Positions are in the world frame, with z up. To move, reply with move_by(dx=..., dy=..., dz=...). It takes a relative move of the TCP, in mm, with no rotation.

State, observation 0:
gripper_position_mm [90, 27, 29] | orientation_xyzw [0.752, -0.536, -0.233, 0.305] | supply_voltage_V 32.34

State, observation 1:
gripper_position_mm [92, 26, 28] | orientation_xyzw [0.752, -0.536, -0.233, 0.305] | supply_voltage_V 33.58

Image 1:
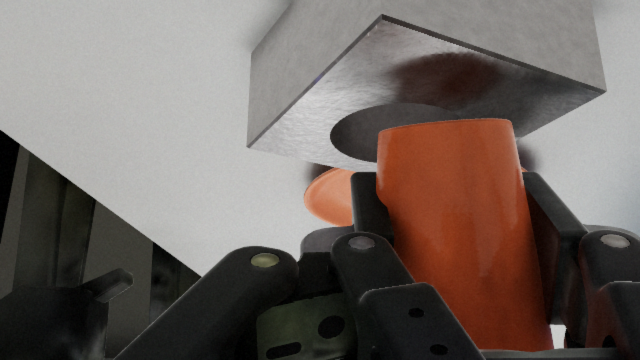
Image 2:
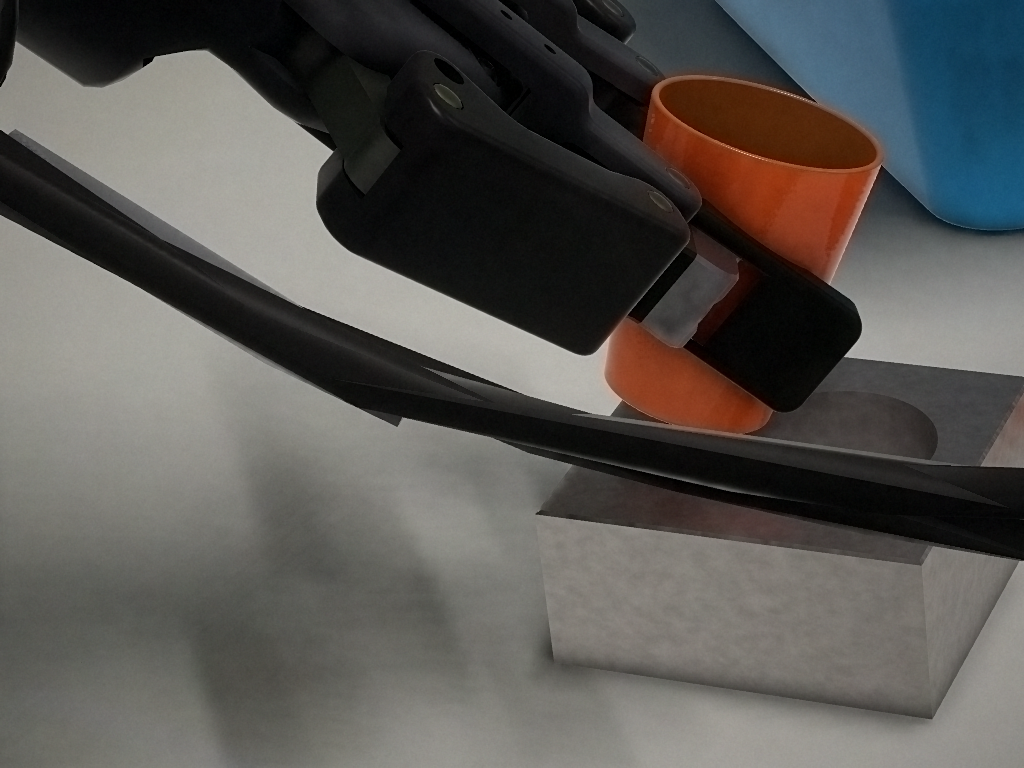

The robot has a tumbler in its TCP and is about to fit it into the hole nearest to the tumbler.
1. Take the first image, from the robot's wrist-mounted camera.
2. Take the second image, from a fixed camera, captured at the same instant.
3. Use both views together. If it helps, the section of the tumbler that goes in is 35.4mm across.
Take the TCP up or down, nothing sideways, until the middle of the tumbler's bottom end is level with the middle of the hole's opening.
move_by(dx=0, dy=0, dz=-9)
